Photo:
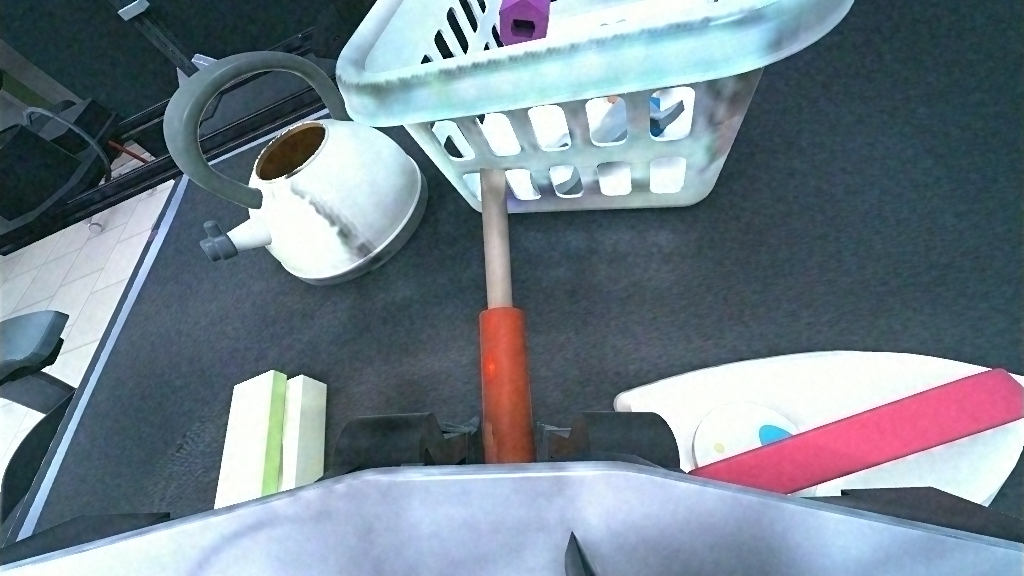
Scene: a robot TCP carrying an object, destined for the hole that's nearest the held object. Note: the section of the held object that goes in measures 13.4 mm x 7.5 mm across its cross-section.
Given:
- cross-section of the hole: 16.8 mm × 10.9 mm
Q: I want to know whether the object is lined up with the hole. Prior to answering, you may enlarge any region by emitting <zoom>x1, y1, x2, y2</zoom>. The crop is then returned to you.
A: <zoom>330, 0, 680, 350</zoom>
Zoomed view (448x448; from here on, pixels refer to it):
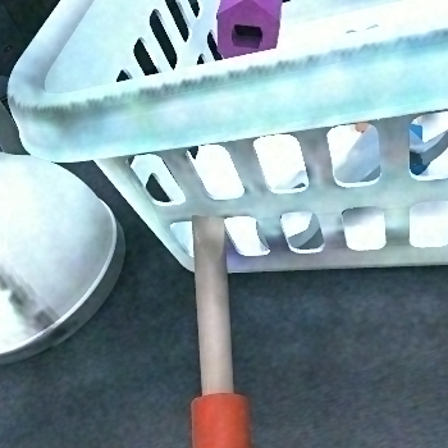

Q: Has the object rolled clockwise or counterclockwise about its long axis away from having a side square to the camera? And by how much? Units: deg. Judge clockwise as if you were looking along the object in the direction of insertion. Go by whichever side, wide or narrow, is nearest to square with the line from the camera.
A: clockwise, 12 degrees

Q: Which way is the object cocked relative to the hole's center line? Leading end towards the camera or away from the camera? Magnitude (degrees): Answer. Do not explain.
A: towards, 5 degrees

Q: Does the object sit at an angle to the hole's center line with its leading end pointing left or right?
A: left

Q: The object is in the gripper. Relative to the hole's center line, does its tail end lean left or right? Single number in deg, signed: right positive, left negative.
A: 13

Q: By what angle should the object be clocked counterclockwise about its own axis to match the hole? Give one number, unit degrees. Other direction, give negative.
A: 12

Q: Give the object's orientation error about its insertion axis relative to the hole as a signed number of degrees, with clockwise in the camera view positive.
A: 12°
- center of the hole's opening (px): (246, 36)
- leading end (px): (208, 217)
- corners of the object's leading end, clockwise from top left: (192, 213), (225, 216), (223, 222), (191, 219)
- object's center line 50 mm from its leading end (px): (214, 329)
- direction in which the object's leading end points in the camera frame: [-0.07, -0.93, 0.36]
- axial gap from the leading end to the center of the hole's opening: 13.5 cm
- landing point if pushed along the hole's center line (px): (247, 36)
